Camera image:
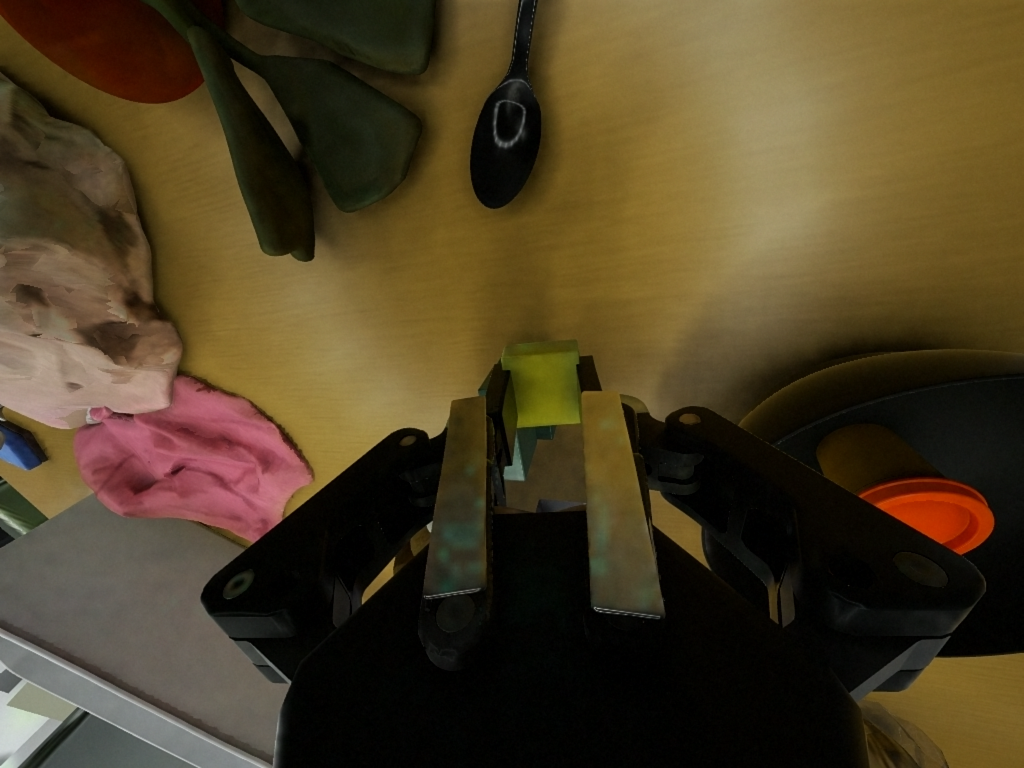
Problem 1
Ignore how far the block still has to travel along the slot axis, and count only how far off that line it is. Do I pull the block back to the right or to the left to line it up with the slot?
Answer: right
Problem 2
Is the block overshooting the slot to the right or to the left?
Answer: left
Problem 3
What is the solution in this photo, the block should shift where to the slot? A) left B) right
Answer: B
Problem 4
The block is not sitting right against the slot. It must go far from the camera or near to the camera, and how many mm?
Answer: Far from the camera, by 3 mm.
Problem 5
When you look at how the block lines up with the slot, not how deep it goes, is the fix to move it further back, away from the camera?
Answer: Yes
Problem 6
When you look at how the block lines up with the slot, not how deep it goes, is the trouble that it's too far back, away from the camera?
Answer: No
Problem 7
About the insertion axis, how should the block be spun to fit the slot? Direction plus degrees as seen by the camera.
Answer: CW 11°
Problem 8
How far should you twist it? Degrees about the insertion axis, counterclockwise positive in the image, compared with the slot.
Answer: -11
